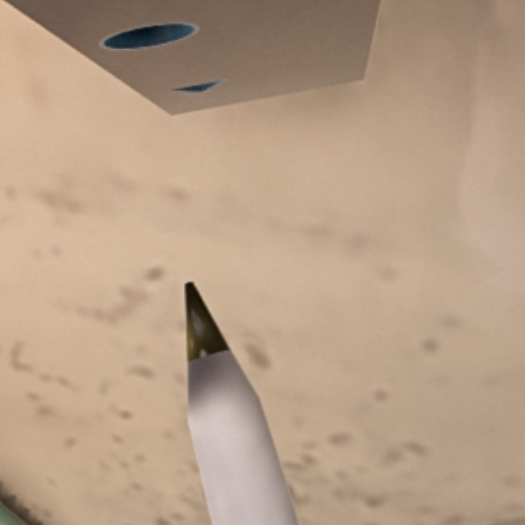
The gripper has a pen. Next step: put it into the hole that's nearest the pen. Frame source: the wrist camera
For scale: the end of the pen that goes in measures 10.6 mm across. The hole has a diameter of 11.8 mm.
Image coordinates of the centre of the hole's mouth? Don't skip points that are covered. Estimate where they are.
(149, 36)
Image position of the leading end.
(188, 282)
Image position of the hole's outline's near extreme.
(147, 26)
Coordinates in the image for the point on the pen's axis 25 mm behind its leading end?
(241, 470)
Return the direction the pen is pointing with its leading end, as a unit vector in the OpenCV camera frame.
[-0.27, -0.96, 0.08]
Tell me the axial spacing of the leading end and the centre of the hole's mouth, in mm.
31.2 mm
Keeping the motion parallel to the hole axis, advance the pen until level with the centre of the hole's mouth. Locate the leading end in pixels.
(149, 39)
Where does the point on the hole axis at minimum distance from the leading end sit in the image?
(189, 282)
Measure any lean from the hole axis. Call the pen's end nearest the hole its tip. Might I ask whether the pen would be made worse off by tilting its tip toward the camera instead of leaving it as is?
No
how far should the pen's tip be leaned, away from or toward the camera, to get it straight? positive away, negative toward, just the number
-9°
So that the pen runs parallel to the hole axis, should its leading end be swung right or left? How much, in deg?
right, 6°
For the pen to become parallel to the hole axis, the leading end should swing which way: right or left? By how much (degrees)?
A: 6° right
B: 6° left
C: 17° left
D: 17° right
A
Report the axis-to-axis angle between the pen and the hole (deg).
11°
